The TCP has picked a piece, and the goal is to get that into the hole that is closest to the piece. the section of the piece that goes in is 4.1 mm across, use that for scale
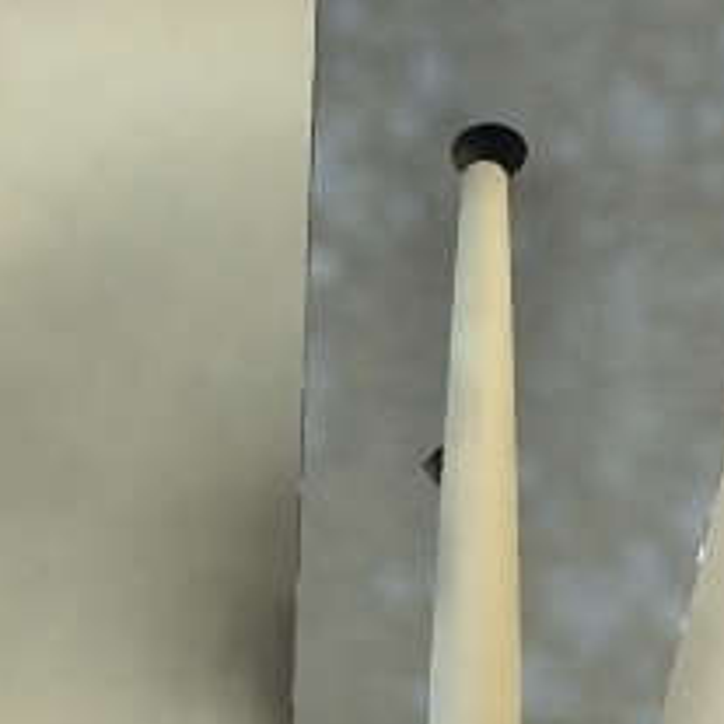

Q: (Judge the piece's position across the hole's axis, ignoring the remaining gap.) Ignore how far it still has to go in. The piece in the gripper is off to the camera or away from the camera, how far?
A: Away from the camera, 2.0 mm.
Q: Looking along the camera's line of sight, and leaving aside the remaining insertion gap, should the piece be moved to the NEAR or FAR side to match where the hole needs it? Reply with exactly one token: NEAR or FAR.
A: NEAR
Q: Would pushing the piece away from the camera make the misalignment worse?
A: Yes
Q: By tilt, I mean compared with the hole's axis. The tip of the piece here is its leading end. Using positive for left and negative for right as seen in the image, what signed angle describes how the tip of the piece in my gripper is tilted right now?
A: -2°
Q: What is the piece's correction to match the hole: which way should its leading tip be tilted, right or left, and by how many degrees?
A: Left, 2 degrees
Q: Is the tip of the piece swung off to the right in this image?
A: Yes.
